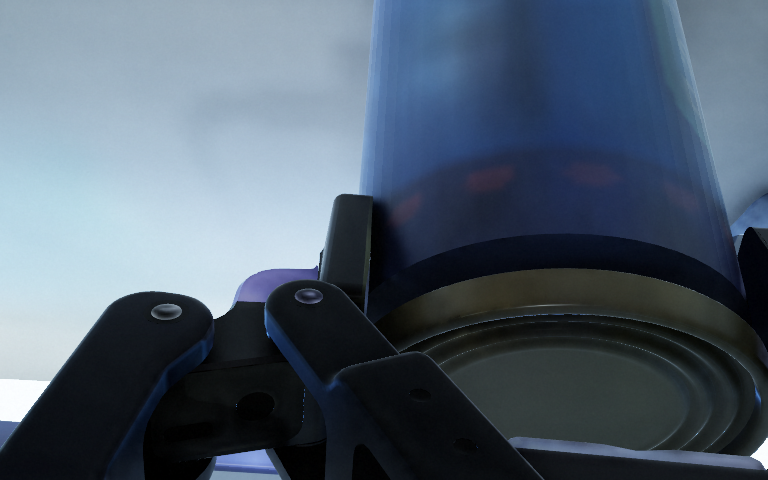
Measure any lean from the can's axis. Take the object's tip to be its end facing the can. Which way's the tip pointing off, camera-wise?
Away from the camera.
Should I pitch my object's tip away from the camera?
No.
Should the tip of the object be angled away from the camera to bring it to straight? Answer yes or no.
no
